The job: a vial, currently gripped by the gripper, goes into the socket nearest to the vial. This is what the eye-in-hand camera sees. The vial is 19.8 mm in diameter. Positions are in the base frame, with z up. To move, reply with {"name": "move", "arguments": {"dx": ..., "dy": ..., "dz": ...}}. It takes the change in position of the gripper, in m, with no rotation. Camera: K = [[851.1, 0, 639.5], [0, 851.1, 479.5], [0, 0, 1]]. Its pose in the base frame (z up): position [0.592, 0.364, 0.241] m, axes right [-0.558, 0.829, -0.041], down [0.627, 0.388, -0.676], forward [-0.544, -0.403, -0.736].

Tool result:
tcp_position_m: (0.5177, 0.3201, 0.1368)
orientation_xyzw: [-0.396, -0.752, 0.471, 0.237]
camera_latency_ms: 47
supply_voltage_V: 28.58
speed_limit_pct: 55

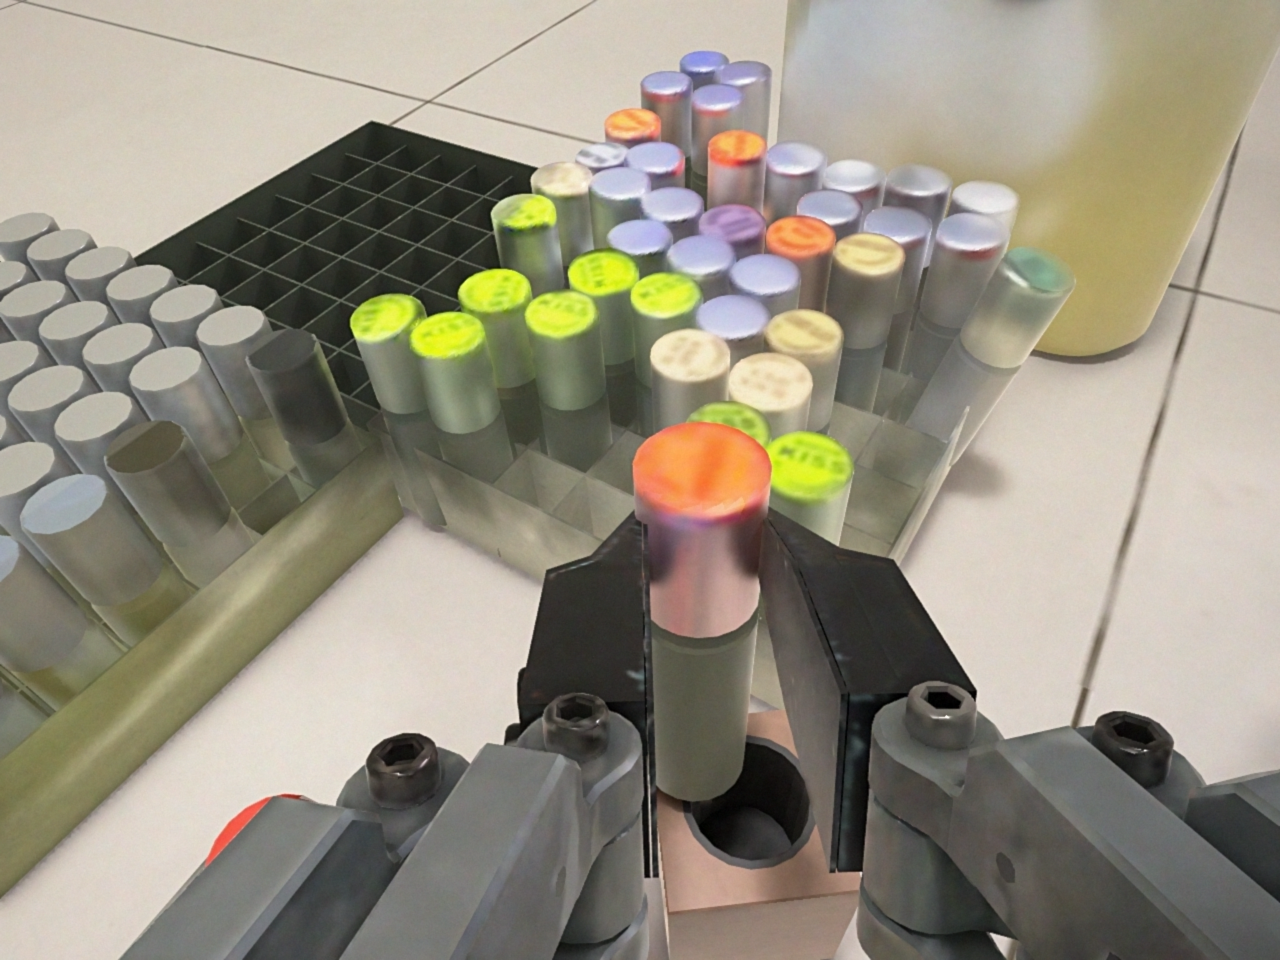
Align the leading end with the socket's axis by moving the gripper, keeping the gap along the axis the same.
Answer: {"name": "move", "arguments": {"dx": -0.0002, "dy": 0.0128, "dz": 0.0000}}
